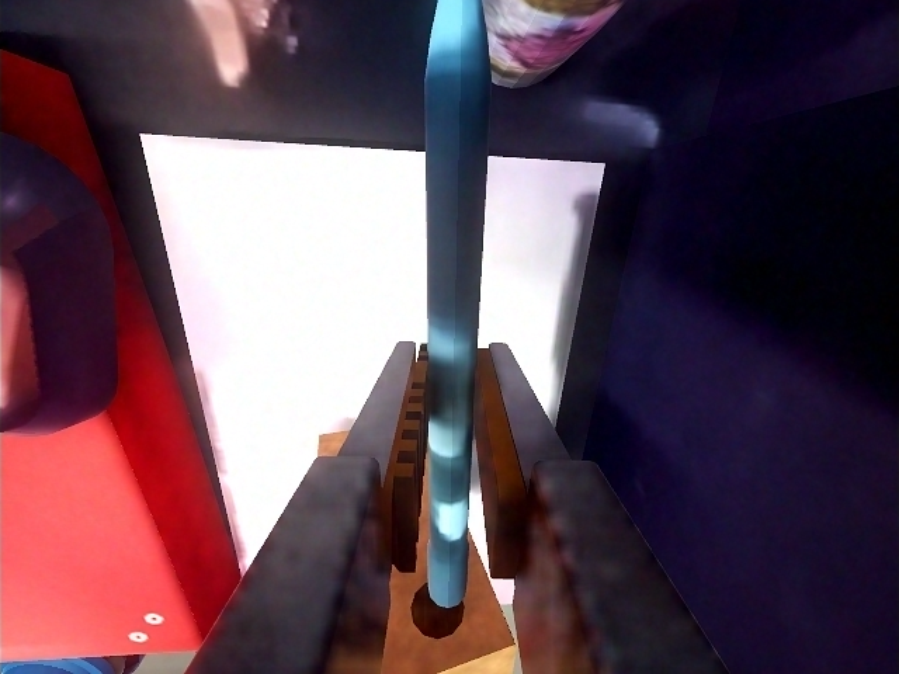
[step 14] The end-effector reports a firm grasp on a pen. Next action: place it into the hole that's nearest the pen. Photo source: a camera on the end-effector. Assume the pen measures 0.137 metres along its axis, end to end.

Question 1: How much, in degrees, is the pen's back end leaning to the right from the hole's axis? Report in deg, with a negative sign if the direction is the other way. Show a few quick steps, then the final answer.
Leading end at (447, 589)
50 mm back along its center line: (450, 454)
If it were straight, that would be at (454, 447)
The difference has a component of 3.8 px to the left
At about 4.27 px/mm, that's 3.8 / 4.27 = 0.9 mm
Its back end leans asin(0.9 / 50) = 1° that way, so its leading end points to the right
Answer: -1
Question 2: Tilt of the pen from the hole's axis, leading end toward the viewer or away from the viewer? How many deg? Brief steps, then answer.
If it were straight, the pen would be seen about 33° from end-on
It's seen about 30° from end-on
Its back end leans 33 - 30 = 3° toward the viewer, so its leading end points away from the viewer
Answer: 3° away
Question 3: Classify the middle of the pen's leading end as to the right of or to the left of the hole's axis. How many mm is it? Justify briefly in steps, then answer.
Leading end at (447, 589), hole at (437, 607)
Gap along the axis ≈ 12.1 mm
Pushed straight in, it lands at (446, 616)
Its miss has a component of 8.8 px to the right
Scale that way ≈ 3.28 px/mm
Offset = 8.8 / 3.28 = 2.7 mm
Answer: 2.7 mm right
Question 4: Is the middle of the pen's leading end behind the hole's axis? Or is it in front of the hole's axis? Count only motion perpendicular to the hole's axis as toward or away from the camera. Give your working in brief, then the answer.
Leading end at (447, 589), hole at (437, 607)
Gap along the axis ≈ 12.1 mm
Pushed straight in, it lands at (446, 616)
Its miss has a component of 8.4 px toward the viewer
Scale that way ≈ 3.65 px/mm
Offset = 8.4 / 3.65 = 2.3 mm
Answer: In front
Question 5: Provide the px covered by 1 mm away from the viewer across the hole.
3.6
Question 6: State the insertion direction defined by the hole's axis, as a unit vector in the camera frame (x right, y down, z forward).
[-0.03, 0.94, 0.35]
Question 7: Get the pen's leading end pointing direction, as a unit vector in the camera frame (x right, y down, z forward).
[-0.02, 0.92, 0.40]
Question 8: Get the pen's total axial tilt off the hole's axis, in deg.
3
